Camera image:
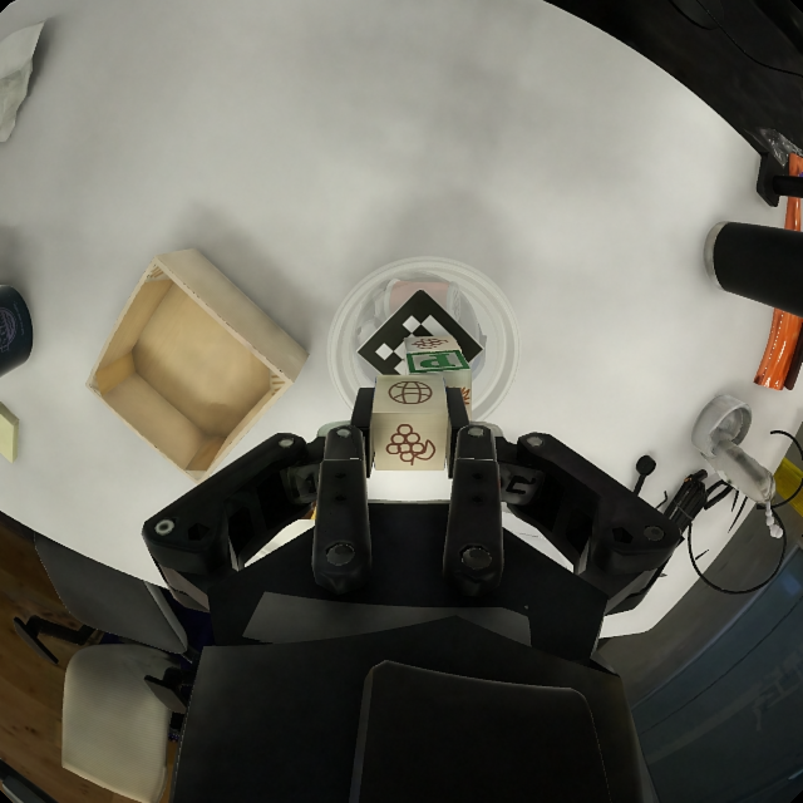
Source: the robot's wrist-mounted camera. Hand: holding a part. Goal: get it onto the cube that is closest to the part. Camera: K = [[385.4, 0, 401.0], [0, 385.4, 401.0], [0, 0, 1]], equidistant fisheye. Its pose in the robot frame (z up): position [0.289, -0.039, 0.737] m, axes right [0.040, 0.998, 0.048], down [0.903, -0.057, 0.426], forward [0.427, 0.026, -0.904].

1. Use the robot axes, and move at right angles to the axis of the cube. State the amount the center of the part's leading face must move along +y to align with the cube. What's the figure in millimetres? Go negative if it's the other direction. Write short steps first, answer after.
Move right ≈ 14.5 mm, along [-0.20, 0.98, 0.00]
Move to the far side ≈ 5.3 mm, along [0.98, 0.20, 0.00]
y: 14.5 × 0.98 + 5.3 × 0.2 = 15.3 mm
=> 15.3

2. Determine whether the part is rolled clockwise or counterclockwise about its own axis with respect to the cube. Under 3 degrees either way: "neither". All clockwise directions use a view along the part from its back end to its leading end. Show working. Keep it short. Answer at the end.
Across its leading end, its midline runs from (377, 402) to (442, 402)
Matched to the cube, that would run from (377, 404) to (442, 401)
So it's rolled about 4° clockwise
=> Clockwise

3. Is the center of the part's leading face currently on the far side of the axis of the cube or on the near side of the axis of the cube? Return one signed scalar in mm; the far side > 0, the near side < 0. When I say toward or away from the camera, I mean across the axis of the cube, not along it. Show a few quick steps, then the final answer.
Leading end at (409, 402), cube at (441, 400)
Gap along the axis ≈ 5.6 mm
Pushed straight on, it lands at (408, 397)
Its miss has a component of 10.2 px to the near side
Scale that way ≈ 1.92 px/mm
Offset = 10.2 / 1.92 = 5.3 mm
=> -5.3

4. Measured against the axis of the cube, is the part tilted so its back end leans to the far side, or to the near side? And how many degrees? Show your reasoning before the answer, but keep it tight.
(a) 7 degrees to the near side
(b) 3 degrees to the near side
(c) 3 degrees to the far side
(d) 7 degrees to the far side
If it were straight, the part would be seen about 26° from end-on
It's seen about 33° from end-on
Its back end leans 33 - 26 = 7° to the far side, so its leading end points to the near side
=> d

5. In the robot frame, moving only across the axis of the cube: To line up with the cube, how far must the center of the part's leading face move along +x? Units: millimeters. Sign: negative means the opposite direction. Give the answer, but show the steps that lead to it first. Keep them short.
Move right ≈ 14.5 mm, along [-0.20, 0.98, 0.00]
Move to the far side ≈ 5.3 mm, along [0.98, 0.20, 0.00]
x: 14.5 × -0.2 + 5.3 × 0.98 = 2.3 mm
=> 2.3

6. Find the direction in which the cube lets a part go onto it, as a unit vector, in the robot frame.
[0.00, 0.00, -1.00]

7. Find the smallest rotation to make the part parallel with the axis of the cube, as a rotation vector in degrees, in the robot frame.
[-4, -8, 0]

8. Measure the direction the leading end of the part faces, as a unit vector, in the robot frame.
[-0.13, 0.07, -0.99]

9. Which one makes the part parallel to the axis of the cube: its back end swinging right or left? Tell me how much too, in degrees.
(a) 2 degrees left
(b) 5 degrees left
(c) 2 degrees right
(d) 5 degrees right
d

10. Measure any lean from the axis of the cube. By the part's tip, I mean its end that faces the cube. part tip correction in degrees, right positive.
-5
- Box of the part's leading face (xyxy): [376, 374, 443, 428]
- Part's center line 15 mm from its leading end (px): (409, 422)
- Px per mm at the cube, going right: 2.1
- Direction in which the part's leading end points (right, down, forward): [0.01, -0.55, 0.84]
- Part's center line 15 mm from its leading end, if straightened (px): (412, 418)
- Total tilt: 9 degrees
